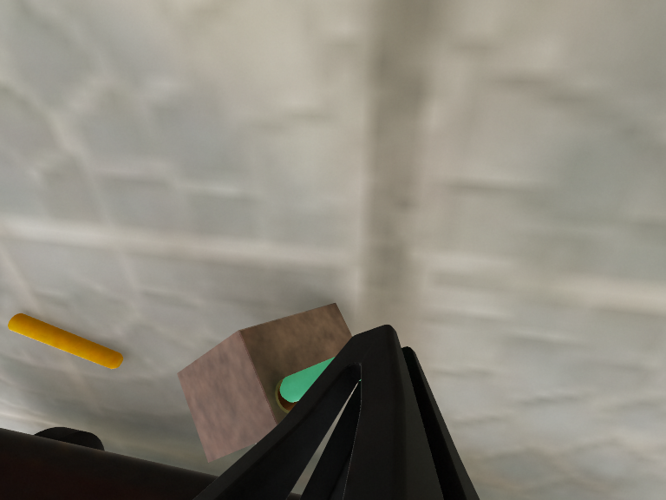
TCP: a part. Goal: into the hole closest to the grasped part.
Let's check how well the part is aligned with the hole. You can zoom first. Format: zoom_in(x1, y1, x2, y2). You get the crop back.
zoom_in(240, 330, 340, 430)
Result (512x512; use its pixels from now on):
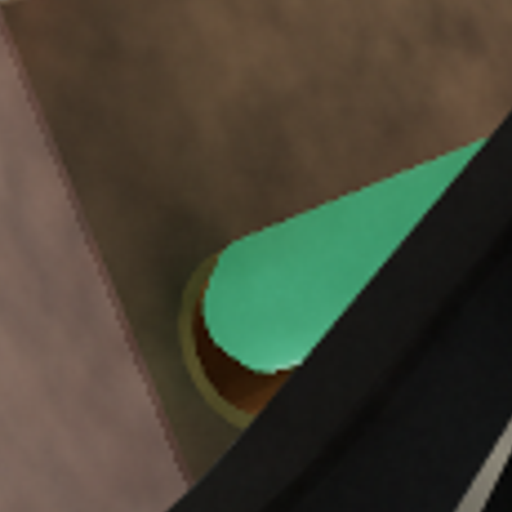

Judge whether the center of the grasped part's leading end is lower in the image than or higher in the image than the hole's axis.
higher

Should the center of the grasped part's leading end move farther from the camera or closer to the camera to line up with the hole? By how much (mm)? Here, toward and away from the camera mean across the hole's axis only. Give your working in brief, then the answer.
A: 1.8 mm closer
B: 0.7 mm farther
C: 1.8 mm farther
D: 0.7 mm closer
Leading end at [232, 313], hole at [251, 338]
Gap along the axis ≈ 1.1 mm
Pushed straight in, it lands at [221, 319]
Its miss has a component of 20.8 px closer to the camera
Scale that way ≈ 11.37 px/mm
Offset = 20.8 / 11.37 = 1.8 mm
So: C

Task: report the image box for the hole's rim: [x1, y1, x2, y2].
[192, 264, 307, 415]

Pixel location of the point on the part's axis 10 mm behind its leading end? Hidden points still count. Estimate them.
[341, 273]

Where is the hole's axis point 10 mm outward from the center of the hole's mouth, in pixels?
[349, 290]

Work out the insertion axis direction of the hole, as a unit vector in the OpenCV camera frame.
[-0.69, 0.50, 0.52]
